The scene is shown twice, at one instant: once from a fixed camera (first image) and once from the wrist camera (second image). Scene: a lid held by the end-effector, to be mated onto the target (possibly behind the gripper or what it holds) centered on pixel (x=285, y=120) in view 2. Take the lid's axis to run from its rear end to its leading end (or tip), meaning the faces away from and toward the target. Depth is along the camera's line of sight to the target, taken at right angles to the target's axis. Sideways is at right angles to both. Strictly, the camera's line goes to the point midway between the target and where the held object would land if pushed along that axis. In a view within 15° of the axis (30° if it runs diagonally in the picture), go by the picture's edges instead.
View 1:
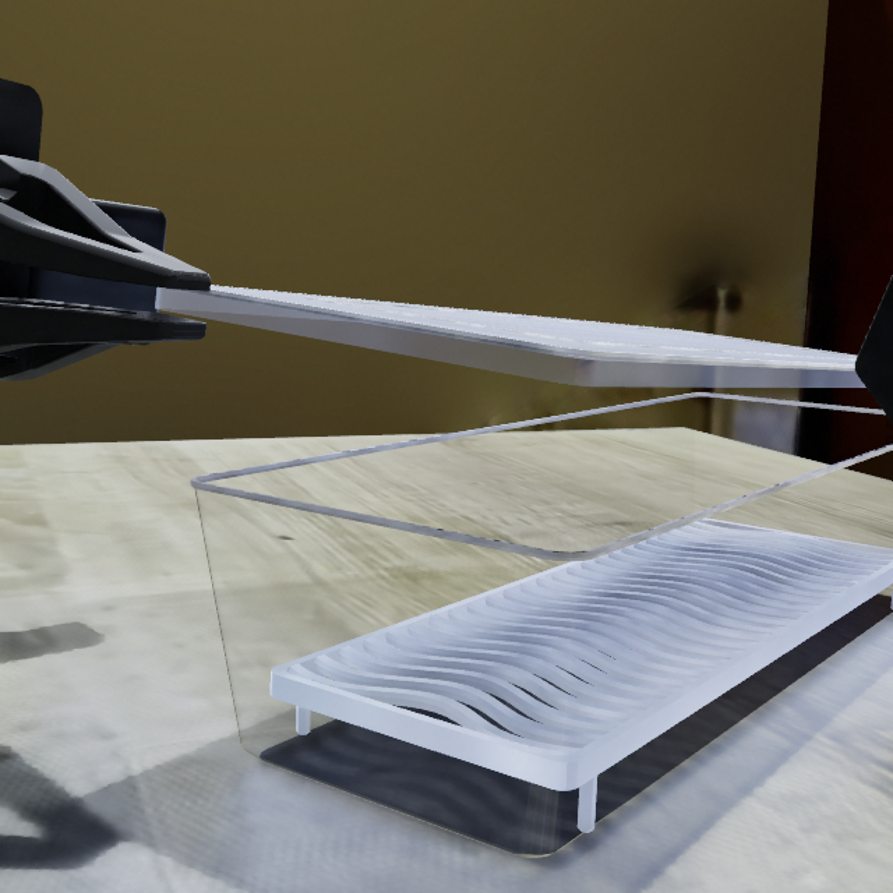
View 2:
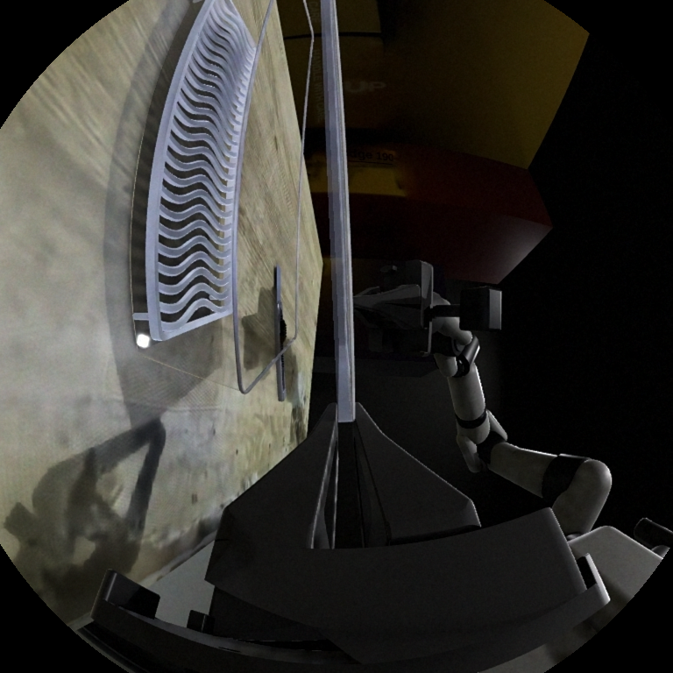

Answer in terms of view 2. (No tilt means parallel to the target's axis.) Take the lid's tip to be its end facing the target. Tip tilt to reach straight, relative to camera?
6° away from the camera.
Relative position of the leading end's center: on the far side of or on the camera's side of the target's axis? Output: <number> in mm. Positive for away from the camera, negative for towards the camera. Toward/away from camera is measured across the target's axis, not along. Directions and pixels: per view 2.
-4.2
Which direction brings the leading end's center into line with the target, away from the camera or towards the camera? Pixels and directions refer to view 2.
away
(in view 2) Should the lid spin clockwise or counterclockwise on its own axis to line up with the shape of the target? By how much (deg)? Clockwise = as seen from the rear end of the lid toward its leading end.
1 degree clockwise
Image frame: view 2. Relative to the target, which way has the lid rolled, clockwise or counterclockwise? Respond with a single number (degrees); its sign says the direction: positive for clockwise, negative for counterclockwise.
-1
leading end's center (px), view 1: [652, 357]
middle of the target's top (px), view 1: [662, 442]
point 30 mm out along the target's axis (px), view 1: [668, 339]
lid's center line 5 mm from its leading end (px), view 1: [655, 340]
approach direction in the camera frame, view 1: [-0.03, 0.99, 0.16]
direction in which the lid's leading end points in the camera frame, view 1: [-0.13, 0.98, 0.14]
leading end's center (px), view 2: [327, 115]
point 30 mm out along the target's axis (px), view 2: [338, 117]
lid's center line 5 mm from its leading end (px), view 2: [337, 115]
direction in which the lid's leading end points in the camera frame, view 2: [-1.00, 0.04, 0.02]
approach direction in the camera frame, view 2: [-1.00, -0.05, 0.07]
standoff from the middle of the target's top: 24.6 mm
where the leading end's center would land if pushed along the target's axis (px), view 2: [283, 118]
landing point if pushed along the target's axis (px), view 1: [647, 441]
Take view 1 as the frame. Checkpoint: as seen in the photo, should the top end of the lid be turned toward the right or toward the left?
left
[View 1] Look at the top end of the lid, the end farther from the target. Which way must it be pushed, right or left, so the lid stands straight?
Left
